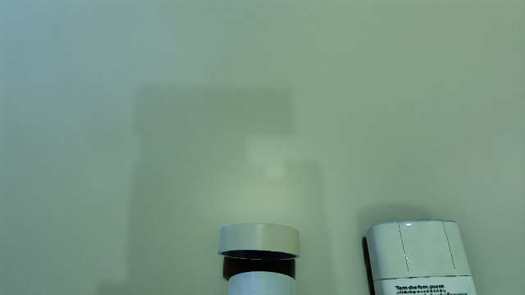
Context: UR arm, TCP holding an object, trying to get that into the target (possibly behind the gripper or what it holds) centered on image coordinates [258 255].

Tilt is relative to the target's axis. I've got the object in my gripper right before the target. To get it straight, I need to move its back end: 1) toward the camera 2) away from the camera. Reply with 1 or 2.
2
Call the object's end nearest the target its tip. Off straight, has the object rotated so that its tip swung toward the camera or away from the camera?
Away from the camera
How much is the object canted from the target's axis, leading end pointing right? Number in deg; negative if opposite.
-1
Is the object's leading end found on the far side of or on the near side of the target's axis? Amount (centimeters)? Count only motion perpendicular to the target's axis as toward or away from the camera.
Hard to tell from this view: probably between 1.20 cm to the near side and 0.50 cm to the far side. A closer look or another angle would help.
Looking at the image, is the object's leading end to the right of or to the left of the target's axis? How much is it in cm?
Right, 0.22 cm
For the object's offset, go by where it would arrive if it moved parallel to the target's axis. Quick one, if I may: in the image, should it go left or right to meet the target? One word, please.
left
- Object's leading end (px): (262, 281)
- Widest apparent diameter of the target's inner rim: 75 px
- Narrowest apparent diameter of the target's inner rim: 9 px
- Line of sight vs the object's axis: 74 degrees
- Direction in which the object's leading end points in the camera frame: [0.02, -0.79, 0.61]
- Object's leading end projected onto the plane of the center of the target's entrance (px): (263, 255)
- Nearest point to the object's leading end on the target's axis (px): (257, 281)
